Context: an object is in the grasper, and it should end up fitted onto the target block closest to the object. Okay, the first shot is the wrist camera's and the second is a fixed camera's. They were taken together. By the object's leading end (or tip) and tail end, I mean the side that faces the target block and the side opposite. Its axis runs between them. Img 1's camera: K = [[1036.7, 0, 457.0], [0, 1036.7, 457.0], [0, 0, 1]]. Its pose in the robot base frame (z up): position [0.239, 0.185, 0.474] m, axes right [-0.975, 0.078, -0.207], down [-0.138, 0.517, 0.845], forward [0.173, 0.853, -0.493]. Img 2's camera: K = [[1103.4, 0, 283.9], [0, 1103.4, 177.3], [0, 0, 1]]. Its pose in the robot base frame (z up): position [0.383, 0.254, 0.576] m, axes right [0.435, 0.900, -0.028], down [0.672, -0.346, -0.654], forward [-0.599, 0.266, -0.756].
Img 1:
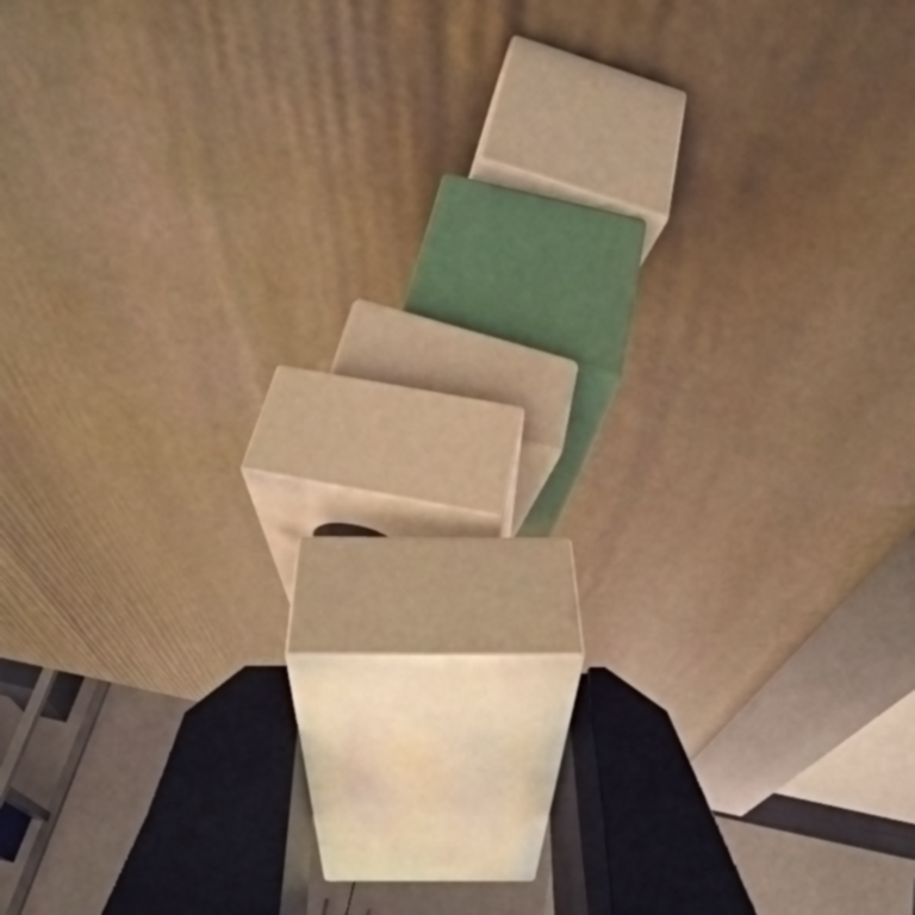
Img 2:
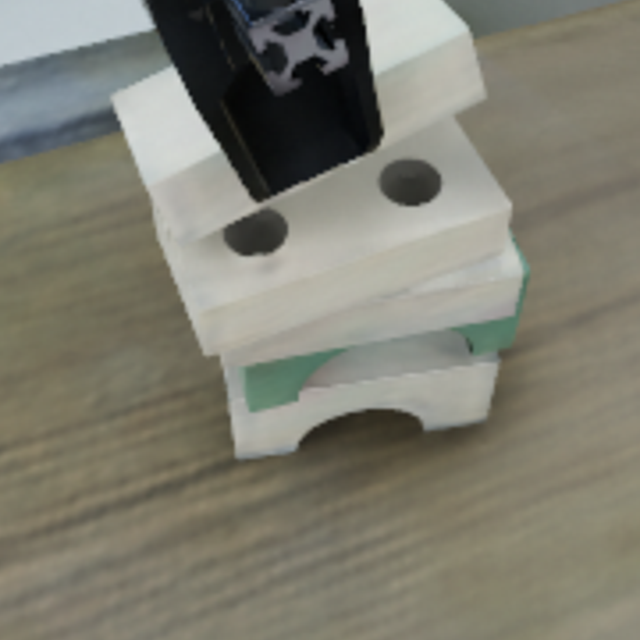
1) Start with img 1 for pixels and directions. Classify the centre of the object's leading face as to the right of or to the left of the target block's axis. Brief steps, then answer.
Leading end at [431, 677], target block at [384, 598]
Gap along the axis ≈ 9.5 mm
Pushed straight on, it lands at [447, 609]
Its miss has a component of 64.1 px to the right
Scale that way ≈ 7.52 px/mm
Offset = 64.1 / 7.52 = 8.5 mm
Answer: right

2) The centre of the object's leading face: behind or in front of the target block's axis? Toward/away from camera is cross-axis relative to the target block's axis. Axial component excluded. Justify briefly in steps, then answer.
Img 1: leading end at [431, 677], target block at [384, 598]
Img 2: leading end at [307, 128], target block at [329, 196]
Let g be the gap along the axis, d the offset away from img 1's camera, and s the offset to the right in img 1
s ≈ 8.5 mm
In img 1 it looks 8.2 mm out along the axis: 0.93 g + 0.36 d - 0.01 s = 8.2
In img 2 it looks -3.8 mm across the axis (right is positive): 0.96 d - 0.27 s = -3.8
Solving: g = 9.5 mm, d = -1.6 mm
Answer: in front

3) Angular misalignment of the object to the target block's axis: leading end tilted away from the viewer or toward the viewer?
away

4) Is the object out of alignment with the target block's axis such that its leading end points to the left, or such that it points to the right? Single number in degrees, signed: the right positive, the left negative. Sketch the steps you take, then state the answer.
Leading end at [431, 677]
10 mm back along its center line: [432, 749]
If it were straight, that would be at [414, 754]
The difference has a component of 15.6 px to the right
At about 8.18 px/mm, that's 15.6 / 8.18 = 1.9 mm
Its tail end leans asin(1.9 / 10) = 11° that way, so its leading end points to the left
Answer: -11
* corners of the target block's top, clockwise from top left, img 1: [235, 466], [504, 517], [488, 690], [303, 652]
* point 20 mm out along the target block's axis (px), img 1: [345, 745]
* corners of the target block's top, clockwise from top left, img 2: [145, 185], [441, 96], [517, 207], [196, 313]
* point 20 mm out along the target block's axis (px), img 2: [329, 119]
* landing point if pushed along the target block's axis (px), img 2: [308, 163]
